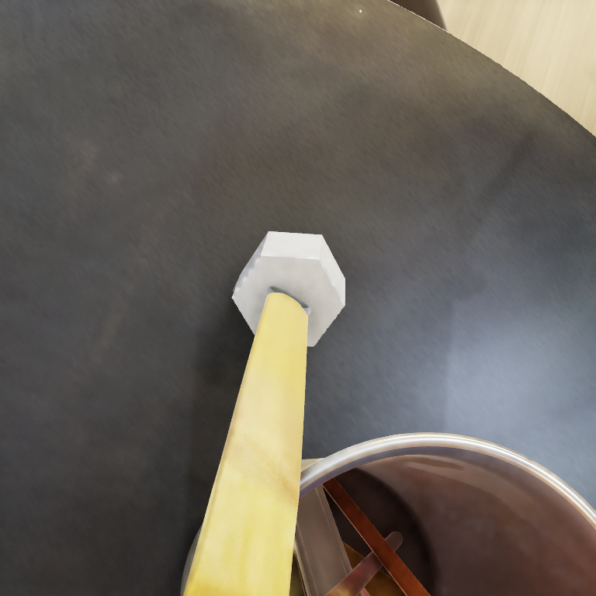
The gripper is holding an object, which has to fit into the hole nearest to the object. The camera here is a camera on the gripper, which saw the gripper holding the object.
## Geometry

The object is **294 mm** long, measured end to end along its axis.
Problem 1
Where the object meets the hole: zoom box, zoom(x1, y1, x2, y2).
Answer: zoom(220, 250, 380, 410)
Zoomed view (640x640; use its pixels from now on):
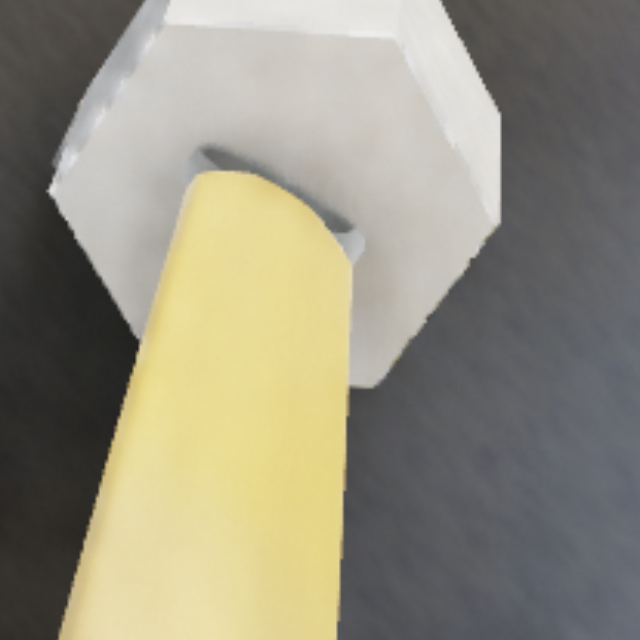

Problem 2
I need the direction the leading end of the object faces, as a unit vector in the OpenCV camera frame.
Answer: [0.06, -0.37, 0.93]

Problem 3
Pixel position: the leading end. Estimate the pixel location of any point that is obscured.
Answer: [271, 212]

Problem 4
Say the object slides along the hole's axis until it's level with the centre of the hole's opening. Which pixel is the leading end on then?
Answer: [274, 195]

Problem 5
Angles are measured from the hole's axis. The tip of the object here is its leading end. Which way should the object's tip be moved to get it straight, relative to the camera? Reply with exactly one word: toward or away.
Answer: toward

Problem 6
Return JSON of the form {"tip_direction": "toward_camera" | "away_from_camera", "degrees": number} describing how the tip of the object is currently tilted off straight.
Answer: {"tip_direction": "away_from_camera", "degrees": 3}

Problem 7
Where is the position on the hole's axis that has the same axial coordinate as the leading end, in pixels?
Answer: [269, 227]

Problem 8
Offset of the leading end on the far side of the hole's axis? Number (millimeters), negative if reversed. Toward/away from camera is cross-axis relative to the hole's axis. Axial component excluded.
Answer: -2

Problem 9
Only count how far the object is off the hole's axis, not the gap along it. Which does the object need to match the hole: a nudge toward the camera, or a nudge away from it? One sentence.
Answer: It needs a nudge away from the camera.

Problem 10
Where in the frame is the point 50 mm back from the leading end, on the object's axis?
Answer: [228, 421]

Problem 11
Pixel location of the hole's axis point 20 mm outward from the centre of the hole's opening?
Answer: [256, 294]

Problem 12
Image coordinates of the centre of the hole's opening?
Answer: [272, 210]
